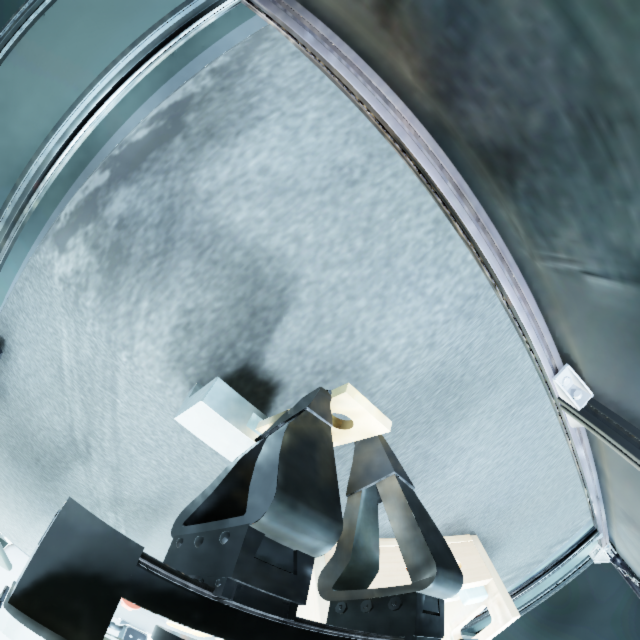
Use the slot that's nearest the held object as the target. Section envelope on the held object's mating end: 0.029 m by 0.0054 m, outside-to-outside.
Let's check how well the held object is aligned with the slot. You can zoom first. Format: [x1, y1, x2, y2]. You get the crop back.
[230, 330, 440, 540]
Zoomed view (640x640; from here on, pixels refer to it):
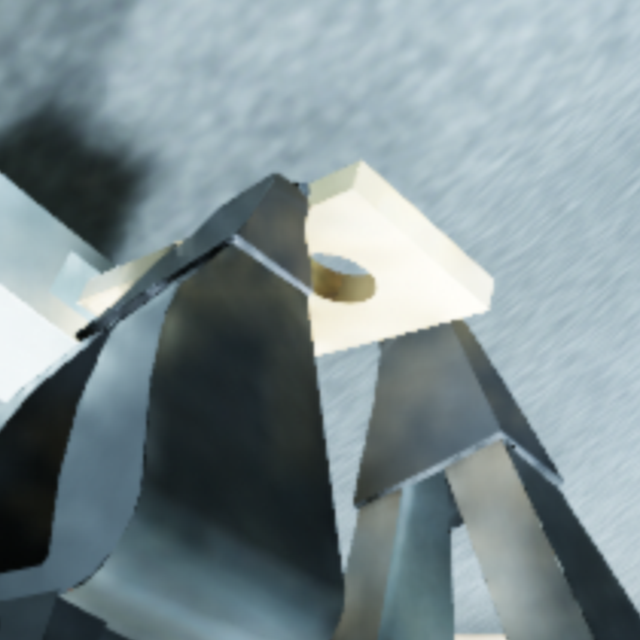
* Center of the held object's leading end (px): [140, 333]
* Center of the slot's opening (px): [128, 322]
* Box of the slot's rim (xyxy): [48, 250, 202, 390]
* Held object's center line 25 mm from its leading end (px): [223, 308]
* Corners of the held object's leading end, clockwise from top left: [88, 278], [201, 360], [191, 384], [76, 302]
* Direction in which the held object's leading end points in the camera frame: [-0.65, 0.43, 0.63]
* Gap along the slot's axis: 0 mm
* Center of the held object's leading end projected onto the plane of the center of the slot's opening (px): [139, 333]
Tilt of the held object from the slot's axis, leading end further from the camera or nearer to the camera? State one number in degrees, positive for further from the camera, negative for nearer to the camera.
0
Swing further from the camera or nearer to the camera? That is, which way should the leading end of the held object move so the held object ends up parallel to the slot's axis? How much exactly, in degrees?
0 deg
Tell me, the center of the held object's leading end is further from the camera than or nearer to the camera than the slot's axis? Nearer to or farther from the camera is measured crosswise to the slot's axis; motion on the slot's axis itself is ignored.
Further
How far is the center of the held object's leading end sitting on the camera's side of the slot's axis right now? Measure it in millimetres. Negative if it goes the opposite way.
-2
